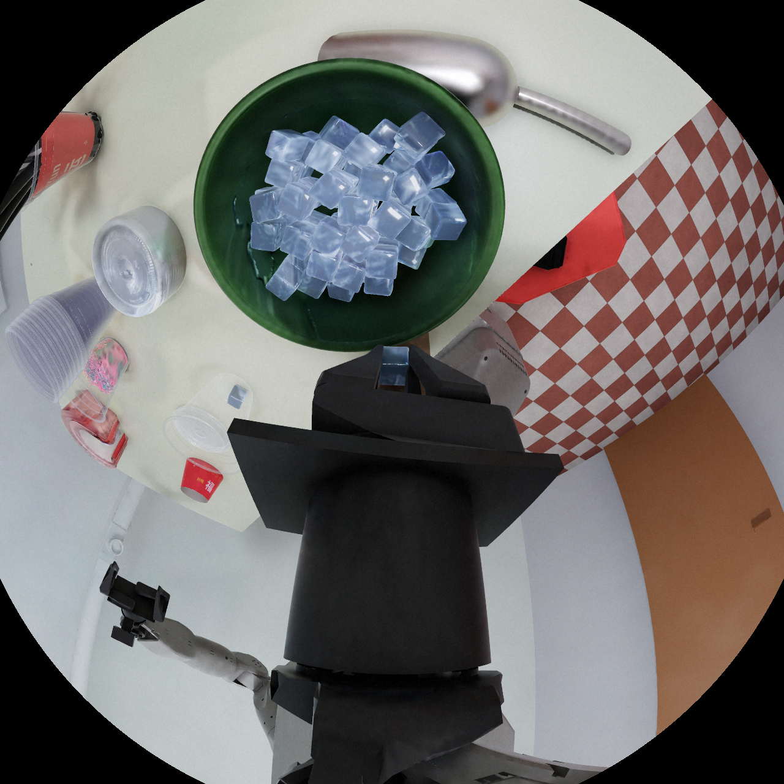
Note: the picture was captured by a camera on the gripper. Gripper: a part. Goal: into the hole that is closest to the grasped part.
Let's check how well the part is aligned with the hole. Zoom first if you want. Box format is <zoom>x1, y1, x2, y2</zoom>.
<zoom>340, 320, 440, 420</zoom>
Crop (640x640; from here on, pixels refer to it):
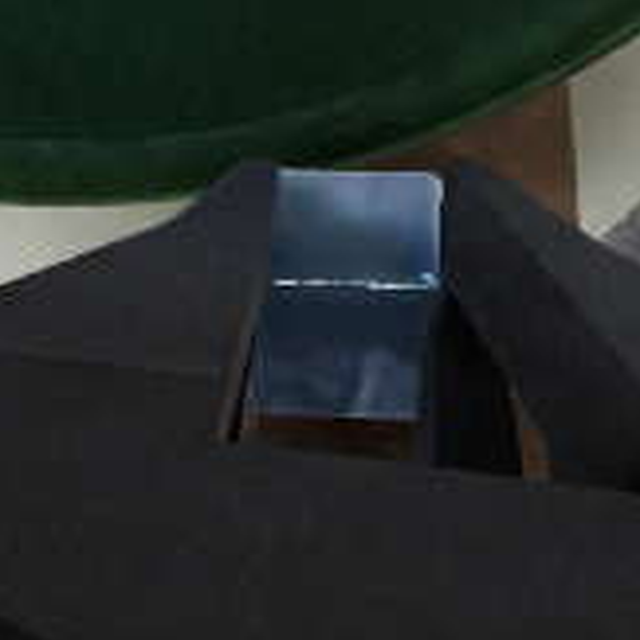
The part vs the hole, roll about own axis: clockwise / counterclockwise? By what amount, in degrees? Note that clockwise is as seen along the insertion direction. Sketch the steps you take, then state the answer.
Across its leading end, its midline runs from [255, 355] to [441, 362]
Matched to the hole, that would run from [255, 355] to [441, 363]
So it's rolled about 1° counterclockwise
So: counterclockwise, 1°
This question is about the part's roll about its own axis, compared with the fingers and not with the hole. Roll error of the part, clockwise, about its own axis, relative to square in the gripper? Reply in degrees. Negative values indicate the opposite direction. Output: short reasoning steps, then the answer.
Across its leading end, its midline runs from [255, 355] to [441, 362]
Square in the fingers, that would run from [255, 356] to [441, 362]
So it's rolled about 0°
So: 0
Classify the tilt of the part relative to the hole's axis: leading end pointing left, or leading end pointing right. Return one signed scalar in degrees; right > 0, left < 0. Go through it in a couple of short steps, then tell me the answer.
Leading end at [348, 359]
10 mm back along its center line: [348, 285]
If it were straight, that would be at [351, 280]
The difference has a component of 2.8 px left
At about 10.55 px/mm, that's 2.8 / 10.55 = 0.3 mm
Its back end leans asin(0.3 / 10) = 2° that way, so its leading end points right
So: 2
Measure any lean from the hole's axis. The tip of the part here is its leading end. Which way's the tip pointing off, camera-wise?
Away from the camera.
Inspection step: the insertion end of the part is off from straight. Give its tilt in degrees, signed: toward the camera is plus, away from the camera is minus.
-4°
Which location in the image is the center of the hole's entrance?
[347, 372]
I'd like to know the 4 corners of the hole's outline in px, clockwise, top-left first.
[257, 306], [447, 318], [444, 444], [240, 431]
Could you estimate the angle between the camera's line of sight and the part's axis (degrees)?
45°
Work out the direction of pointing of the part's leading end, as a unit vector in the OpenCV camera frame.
[0.00, 0.66, 0.75]
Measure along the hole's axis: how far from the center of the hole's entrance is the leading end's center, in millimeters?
2.0 mm
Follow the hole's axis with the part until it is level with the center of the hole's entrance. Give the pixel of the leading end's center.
[347, 374]
